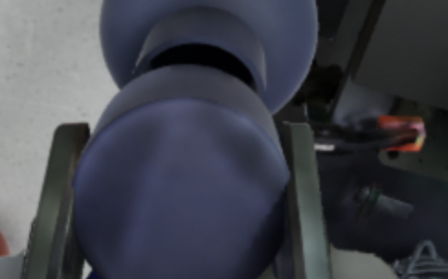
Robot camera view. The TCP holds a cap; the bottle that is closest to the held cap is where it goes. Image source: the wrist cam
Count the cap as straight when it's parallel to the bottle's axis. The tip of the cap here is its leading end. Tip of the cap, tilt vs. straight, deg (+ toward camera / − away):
-13°

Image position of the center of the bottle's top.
(197, 98)

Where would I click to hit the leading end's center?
(186, 153)

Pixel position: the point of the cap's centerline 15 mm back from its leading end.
(184, 180)

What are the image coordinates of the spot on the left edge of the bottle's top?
(127, 87)

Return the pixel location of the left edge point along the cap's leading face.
(93, 139)

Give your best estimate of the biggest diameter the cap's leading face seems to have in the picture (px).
186 px

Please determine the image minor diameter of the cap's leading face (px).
176 px

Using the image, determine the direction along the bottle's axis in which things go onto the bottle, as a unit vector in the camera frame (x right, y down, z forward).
[0.00, -0.34, 0.94]

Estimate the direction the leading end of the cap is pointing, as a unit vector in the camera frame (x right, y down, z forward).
[-0.07, -0.13, 0.99]

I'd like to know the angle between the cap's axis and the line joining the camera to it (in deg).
21°

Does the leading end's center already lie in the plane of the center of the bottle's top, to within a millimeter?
no

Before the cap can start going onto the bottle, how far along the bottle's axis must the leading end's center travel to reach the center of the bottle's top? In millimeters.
24.9 mm

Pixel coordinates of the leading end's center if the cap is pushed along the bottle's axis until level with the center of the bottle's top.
(196, 99)
